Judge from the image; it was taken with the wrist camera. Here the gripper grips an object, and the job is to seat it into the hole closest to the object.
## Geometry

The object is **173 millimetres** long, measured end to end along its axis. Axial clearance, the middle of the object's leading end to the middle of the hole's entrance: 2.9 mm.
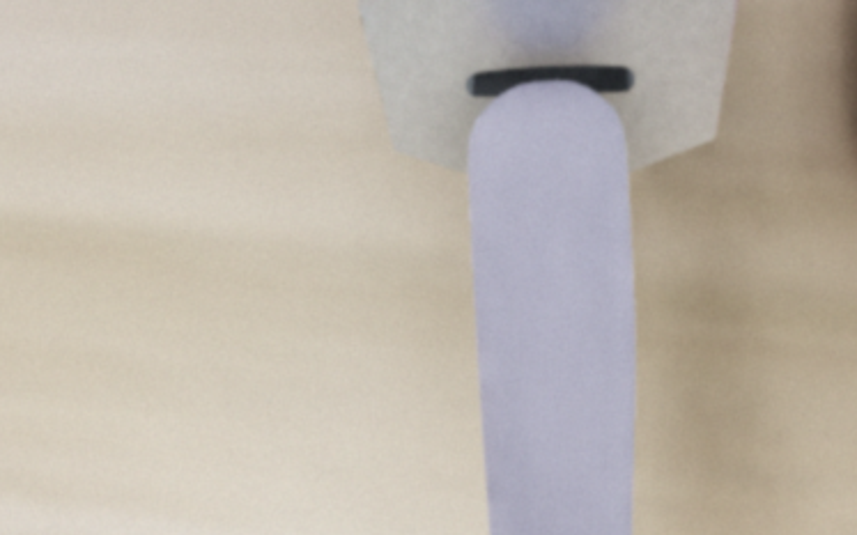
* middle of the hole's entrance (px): (549, 80)
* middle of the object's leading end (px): (548, 84)
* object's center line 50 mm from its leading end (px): (549, 439)
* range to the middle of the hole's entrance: 14.8 cm
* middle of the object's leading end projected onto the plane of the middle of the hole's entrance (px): (548, 66)
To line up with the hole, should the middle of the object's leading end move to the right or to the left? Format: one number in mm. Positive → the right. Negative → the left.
+0.2
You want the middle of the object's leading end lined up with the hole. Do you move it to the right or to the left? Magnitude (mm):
right, 0.2 mm
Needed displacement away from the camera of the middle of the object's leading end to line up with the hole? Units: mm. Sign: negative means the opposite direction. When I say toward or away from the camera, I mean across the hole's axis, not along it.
+2.5
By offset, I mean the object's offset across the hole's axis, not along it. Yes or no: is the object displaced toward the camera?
Yes
